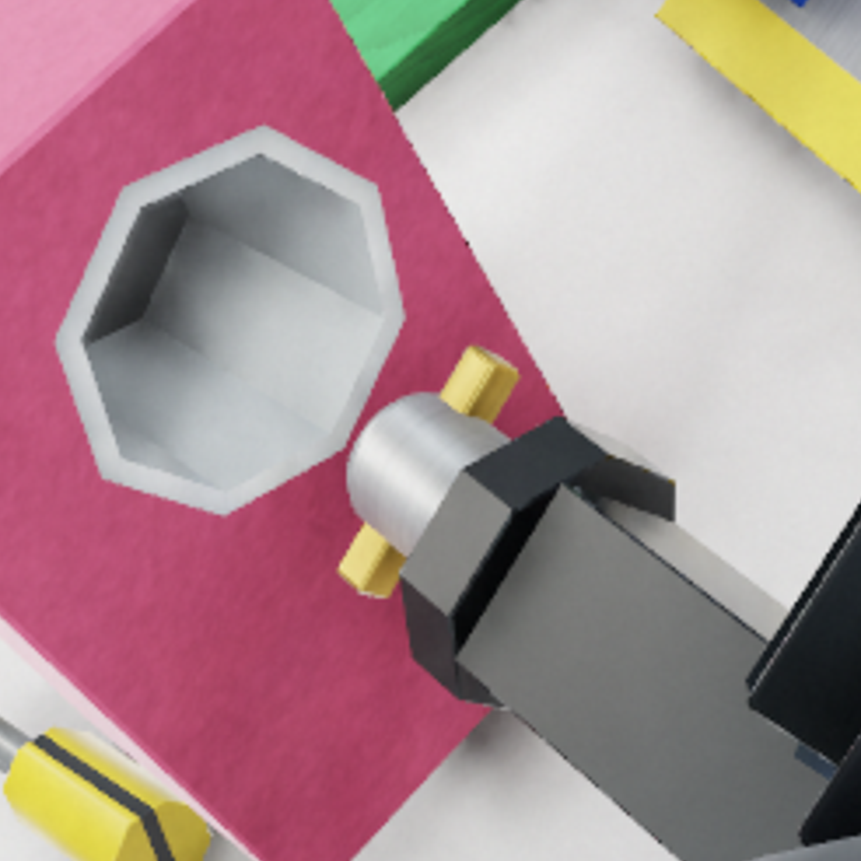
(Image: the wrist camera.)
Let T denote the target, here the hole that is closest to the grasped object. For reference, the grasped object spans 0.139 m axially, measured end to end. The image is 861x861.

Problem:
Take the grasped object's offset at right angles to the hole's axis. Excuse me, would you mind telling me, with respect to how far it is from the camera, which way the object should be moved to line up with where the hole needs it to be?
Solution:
Nearer the camera
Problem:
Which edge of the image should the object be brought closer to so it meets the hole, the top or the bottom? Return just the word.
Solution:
top
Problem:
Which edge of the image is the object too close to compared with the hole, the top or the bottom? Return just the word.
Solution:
bottom
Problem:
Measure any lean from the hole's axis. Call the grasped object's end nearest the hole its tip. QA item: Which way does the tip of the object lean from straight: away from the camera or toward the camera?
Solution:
The tip leans 5° toward the camera.
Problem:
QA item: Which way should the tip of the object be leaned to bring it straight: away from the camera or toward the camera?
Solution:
The tip should be leaned 5° away from the camera.
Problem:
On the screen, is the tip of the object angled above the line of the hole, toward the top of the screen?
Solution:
Yes
